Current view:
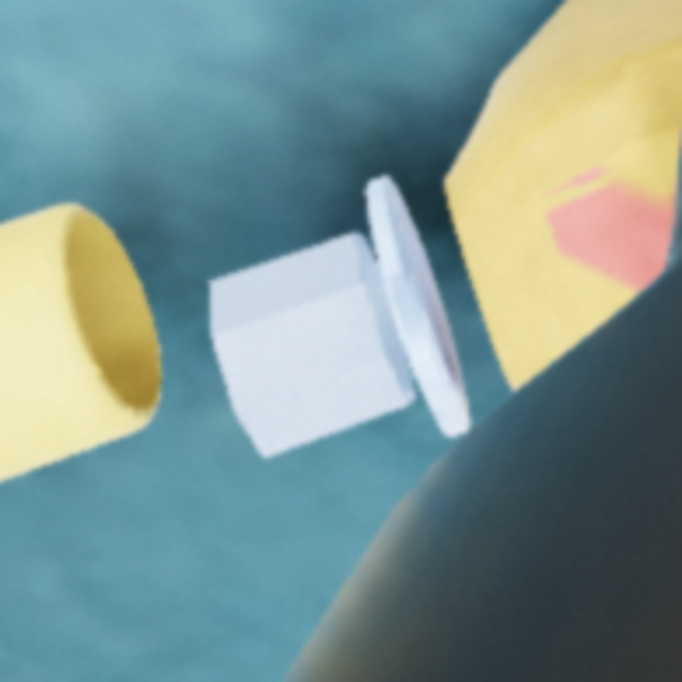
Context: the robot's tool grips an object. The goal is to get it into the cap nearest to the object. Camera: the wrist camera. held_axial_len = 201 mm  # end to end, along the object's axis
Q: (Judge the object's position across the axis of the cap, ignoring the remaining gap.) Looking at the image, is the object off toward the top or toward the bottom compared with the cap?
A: It's off toward the bottom of the image.

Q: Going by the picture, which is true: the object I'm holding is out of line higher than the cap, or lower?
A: lower

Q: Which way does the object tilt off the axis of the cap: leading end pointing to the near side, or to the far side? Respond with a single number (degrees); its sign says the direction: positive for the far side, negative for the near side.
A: -1
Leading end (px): [244, 366]
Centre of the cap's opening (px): [115, 311]
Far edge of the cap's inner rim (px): [147, 303]
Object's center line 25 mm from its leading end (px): [441, 297]
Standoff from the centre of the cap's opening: 12 mm
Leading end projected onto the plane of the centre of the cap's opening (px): [145, 402]
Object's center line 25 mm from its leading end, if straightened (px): [440, 294]
